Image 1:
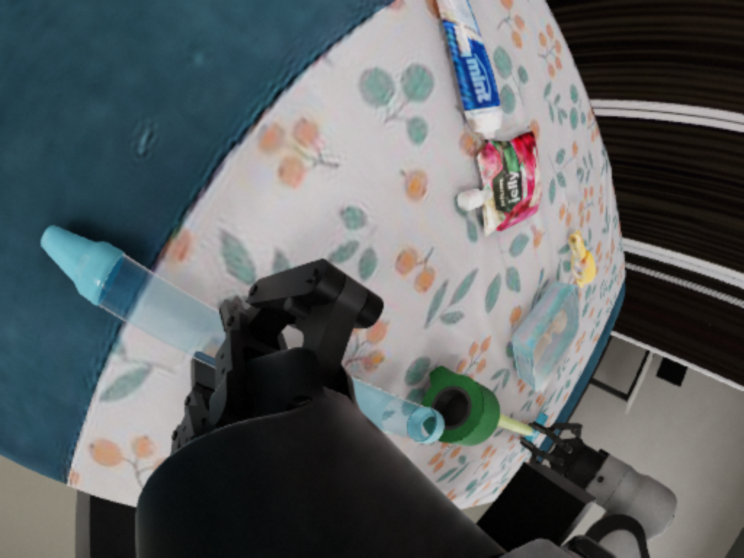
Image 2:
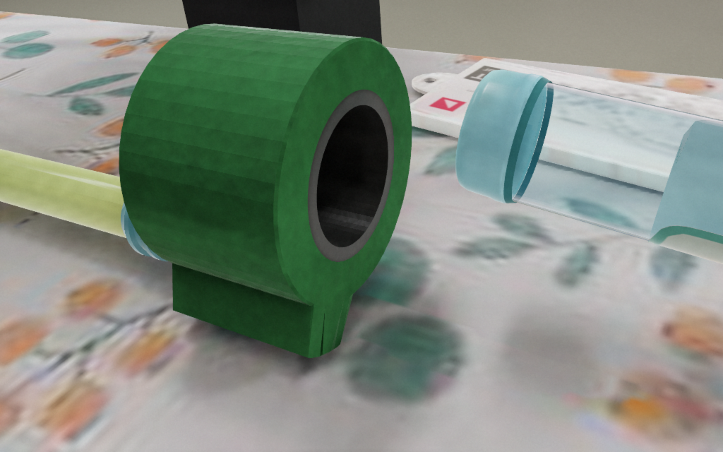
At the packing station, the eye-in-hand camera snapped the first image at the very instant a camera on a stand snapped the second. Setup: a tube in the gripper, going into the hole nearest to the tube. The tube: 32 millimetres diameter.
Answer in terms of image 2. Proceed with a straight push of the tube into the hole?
No. Swing the tube's tail end 5 degrees up in the image and 4 degrees towards the camera, pivoting on its leading end. Shift the tube 17.1 mm down in the image and 14.9 mm towards the camera. Then push it straight in.
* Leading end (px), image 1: [430, 427]
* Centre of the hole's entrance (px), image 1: [450, 407]
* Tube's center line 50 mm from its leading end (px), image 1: [393, 414]
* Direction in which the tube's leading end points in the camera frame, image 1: [0.70, 0.49, 0.51]
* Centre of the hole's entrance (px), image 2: [355, 177]
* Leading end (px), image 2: [476, 128]
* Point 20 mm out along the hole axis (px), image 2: [428, 191]
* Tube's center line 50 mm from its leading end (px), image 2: [686, 182]
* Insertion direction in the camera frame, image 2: [-0.87, -0.21, 0.44]
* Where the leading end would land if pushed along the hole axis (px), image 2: [392, 116]
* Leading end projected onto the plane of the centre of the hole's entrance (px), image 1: [443, 430]

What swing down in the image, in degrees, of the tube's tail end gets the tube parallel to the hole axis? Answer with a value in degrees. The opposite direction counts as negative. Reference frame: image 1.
+1

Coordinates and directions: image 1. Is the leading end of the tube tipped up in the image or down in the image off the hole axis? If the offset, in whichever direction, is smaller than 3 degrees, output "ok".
ok
